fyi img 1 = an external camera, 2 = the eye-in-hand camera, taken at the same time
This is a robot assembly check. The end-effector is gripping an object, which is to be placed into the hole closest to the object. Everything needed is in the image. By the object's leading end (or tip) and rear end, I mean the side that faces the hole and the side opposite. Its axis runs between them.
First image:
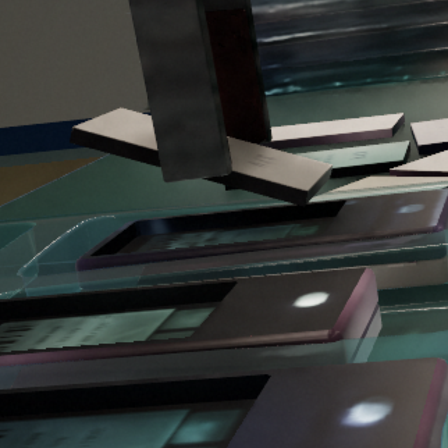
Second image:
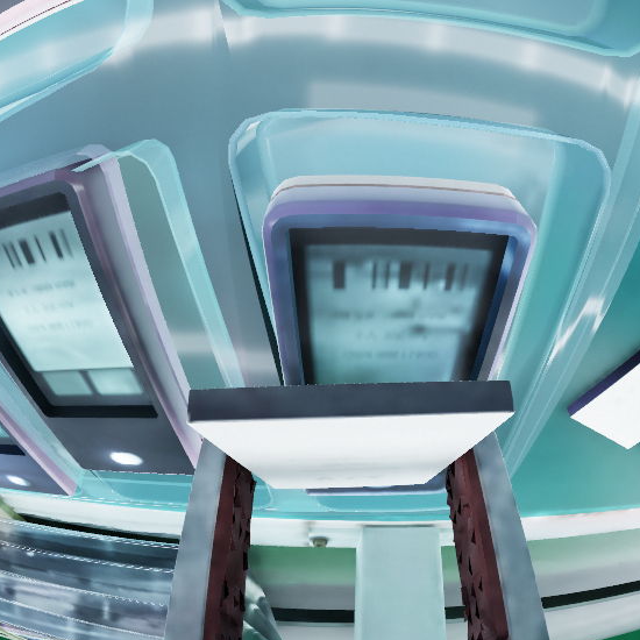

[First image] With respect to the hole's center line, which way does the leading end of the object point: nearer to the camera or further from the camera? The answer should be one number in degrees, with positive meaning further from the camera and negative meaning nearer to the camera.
5
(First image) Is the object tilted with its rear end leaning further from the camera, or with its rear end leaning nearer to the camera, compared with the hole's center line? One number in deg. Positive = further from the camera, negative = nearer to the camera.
-5
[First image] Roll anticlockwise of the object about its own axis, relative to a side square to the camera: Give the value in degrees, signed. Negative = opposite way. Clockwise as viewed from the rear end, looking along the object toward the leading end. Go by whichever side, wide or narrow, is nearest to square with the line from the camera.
-12
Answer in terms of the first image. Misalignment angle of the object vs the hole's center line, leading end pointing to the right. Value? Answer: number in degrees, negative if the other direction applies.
-21
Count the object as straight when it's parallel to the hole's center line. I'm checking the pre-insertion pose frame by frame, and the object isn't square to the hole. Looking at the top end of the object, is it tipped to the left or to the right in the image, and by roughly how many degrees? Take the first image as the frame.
To the right, about 21°
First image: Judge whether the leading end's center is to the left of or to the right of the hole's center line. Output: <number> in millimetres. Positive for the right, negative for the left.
-2.1
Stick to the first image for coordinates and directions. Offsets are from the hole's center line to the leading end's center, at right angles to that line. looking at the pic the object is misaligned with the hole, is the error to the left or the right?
to the left
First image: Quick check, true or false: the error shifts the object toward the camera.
True
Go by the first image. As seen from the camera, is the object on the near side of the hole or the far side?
near
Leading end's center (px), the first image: x=205, y=161
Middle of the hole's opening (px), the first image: x=222, y=227
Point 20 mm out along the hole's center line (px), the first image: x=212, y=161
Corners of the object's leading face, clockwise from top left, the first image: x=68, y=142, x=117, y=122, x=329, y=179, x=304, y=207
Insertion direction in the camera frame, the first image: [0.13, 0.97, 0.21]
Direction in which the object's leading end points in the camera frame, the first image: [-0.23, 0.94, 0.24]
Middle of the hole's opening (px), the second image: x=392, y=362
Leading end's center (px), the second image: x=349, y=443
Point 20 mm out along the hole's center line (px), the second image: x=400, y=433
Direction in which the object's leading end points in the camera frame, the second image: [-0.04, -0.95, 0.30]
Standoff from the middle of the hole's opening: 21.8 mm
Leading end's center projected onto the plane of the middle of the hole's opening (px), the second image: x=348, y=365
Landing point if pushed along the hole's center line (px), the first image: x=216, y=235
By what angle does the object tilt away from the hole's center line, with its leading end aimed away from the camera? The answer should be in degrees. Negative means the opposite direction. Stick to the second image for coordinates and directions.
-21
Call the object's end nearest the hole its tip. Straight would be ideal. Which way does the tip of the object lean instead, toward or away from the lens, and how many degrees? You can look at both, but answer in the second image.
Toward the lens, 21°
